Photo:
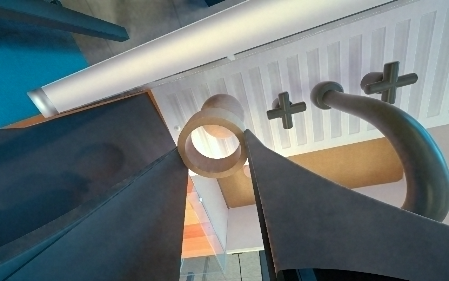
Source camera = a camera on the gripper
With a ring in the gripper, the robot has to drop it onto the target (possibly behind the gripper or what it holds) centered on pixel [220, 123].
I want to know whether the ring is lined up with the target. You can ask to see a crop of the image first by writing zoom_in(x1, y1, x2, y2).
zoom_in(140, 90, 250, 200)
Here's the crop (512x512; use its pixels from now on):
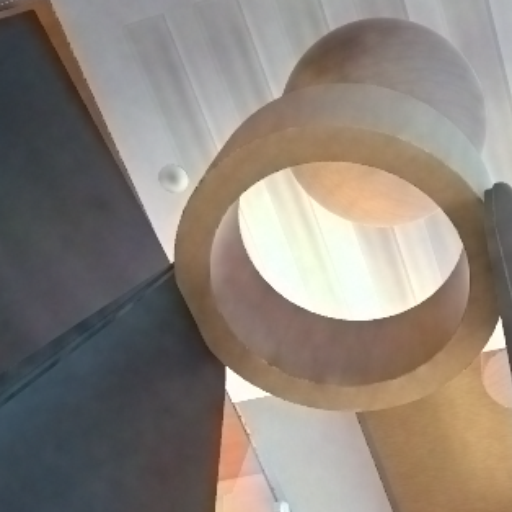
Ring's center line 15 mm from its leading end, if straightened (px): (336, 274)
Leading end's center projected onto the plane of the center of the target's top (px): (371, 159)
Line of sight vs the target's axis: 19 deg
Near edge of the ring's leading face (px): (393, 89)
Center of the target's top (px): (372, 156)
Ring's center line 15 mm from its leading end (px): (339, 281)
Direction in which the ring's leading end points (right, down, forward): [0.05, -0.47, 0.88]
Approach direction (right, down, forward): [0.08, -0.41, 0.91]

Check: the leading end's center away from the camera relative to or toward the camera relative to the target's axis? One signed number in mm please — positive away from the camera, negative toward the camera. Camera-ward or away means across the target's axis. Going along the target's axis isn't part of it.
0.6

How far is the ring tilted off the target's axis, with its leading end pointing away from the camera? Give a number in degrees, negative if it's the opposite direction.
-3

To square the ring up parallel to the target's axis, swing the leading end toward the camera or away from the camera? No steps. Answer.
Away

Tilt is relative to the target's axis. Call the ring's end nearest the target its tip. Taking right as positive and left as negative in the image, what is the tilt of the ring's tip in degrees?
-2°

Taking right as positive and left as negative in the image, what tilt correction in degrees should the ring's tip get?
2°
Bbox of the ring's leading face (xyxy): [206, 82, 497, 344]
